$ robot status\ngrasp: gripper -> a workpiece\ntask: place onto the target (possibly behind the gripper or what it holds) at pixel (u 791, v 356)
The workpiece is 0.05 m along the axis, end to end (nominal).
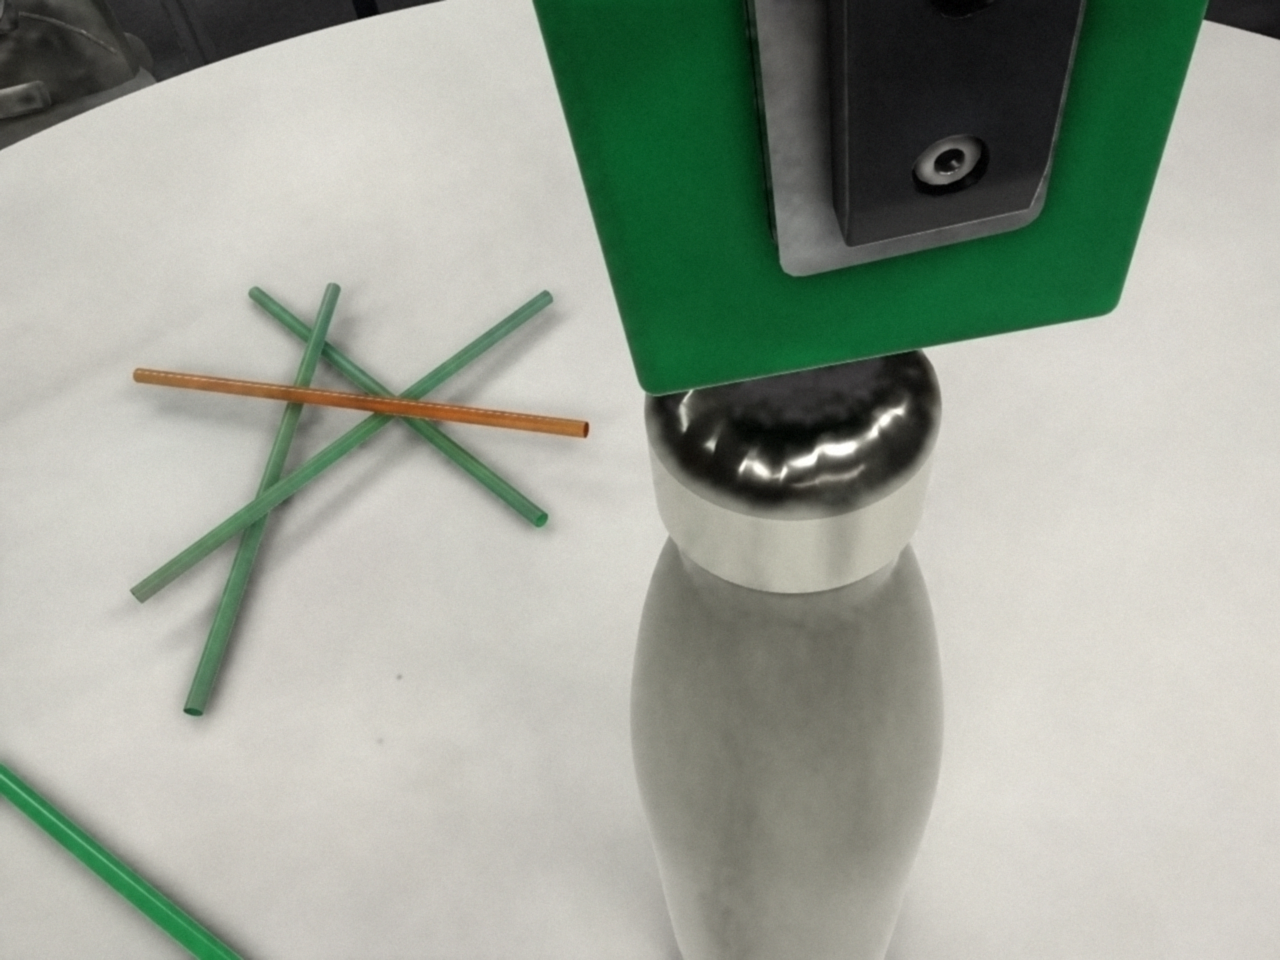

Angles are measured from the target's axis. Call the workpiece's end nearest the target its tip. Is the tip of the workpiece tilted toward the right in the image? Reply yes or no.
yes
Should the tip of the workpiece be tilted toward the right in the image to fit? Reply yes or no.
no
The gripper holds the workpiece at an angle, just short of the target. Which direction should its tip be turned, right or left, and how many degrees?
Left, 3.9 degrees
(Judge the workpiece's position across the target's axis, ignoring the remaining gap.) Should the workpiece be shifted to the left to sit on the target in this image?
Yes
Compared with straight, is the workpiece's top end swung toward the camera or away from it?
The top end is swung toward the camera.
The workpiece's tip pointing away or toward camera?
away
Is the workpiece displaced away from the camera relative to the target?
No
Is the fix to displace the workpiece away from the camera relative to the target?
Yes
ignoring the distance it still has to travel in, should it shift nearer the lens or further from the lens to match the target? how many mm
further from the lens, 1 mm
